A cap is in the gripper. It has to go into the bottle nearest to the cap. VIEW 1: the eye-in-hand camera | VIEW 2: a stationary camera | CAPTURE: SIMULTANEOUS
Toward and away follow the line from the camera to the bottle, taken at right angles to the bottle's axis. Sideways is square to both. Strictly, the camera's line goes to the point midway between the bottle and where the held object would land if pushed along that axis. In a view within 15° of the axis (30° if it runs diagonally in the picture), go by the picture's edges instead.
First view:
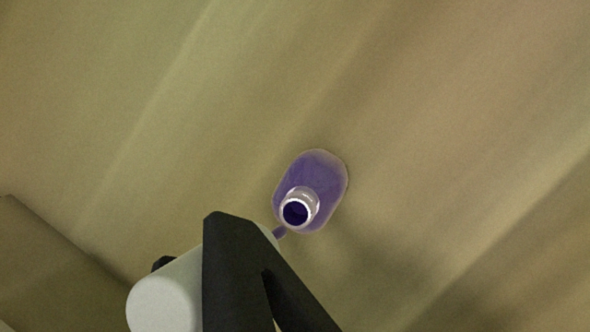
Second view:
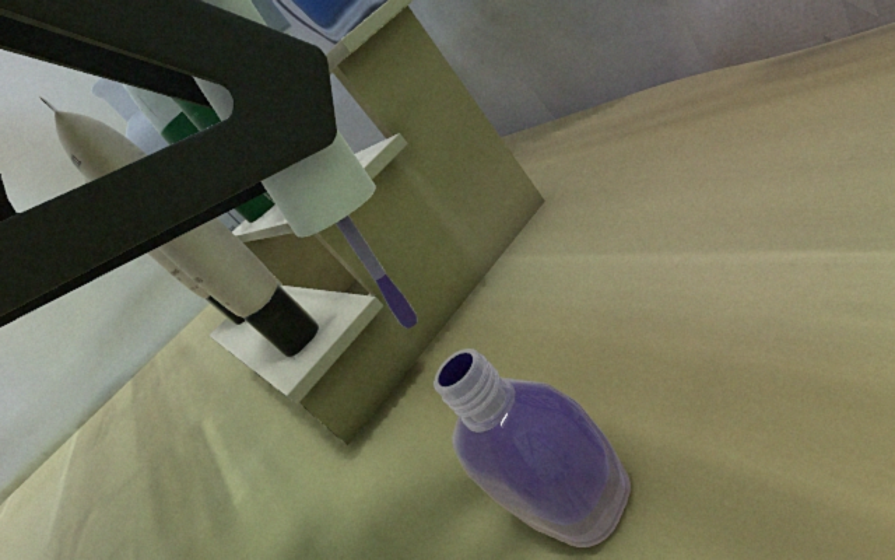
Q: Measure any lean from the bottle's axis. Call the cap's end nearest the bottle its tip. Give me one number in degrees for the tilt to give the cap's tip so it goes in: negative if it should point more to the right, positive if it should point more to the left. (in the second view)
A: -8.9°

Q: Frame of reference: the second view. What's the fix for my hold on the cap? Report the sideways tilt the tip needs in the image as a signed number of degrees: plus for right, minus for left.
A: 8.9°

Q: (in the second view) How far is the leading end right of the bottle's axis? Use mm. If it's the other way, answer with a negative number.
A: 0

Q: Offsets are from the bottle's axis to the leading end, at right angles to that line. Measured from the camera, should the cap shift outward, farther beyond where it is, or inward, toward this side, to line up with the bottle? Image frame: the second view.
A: Inward
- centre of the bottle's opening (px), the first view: (295, 213)
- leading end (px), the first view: (282, 230)
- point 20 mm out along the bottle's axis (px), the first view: (282, 233)
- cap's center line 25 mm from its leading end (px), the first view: (253, 250)
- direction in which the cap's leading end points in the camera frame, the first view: [0.29, -0.07, 0.96]
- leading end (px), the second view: (411, 324)
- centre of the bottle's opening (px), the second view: (455, 369)
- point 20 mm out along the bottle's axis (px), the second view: (395, 305)
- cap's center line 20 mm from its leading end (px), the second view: (359, 245)
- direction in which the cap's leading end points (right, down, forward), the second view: [0.48, 0.79, 0.38]
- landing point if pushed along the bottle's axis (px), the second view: (451, 366)
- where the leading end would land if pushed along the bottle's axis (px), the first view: (291, 216)
